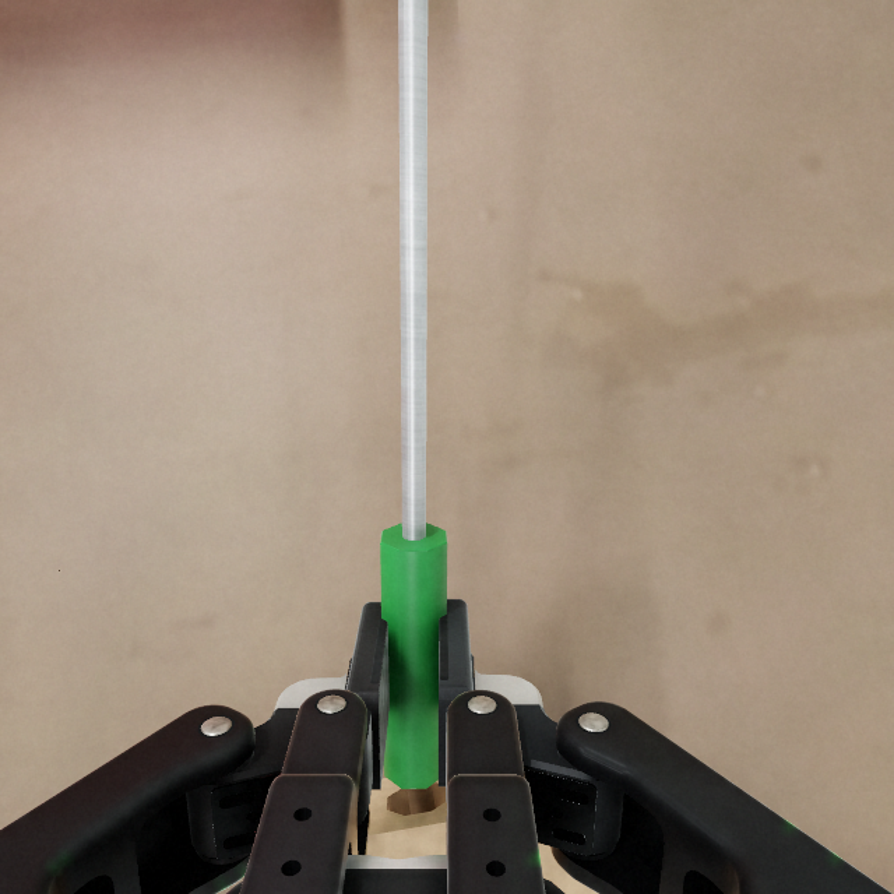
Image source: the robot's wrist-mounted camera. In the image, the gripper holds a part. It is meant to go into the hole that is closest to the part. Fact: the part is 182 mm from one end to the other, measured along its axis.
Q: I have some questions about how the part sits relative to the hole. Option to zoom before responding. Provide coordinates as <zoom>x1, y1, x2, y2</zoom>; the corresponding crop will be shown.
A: <zoom>260, 530, 580, 850</zoom>
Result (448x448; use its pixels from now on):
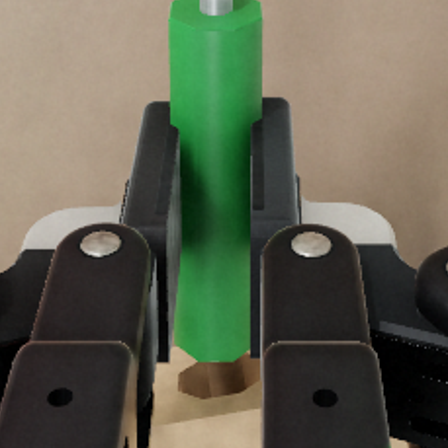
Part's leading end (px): (216, 333)
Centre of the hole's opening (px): (222, 374)
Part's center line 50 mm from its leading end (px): (216, 67)
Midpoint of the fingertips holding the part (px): (217, 154)
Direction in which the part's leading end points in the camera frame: [-0.01, 0.95, 0.32]
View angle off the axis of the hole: 65°
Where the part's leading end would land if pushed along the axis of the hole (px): (225, 384)
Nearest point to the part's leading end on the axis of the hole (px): (213, 323)

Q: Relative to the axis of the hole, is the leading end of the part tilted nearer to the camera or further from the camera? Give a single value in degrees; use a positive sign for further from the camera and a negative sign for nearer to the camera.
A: 18

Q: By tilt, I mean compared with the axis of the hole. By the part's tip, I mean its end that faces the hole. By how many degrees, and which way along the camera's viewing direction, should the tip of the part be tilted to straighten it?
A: 18° toward the camera

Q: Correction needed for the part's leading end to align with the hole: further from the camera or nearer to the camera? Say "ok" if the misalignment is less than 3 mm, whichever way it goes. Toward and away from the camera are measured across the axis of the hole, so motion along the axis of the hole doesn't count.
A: Further

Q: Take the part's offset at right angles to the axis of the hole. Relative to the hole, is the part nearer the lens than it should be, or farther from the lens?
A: Nearer

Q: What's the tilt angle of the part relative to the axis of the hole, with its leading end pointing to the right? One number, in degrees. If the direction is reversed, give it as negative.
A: -7

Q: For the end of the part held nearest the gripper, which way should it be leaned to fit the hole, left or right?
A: left
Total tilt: 19°
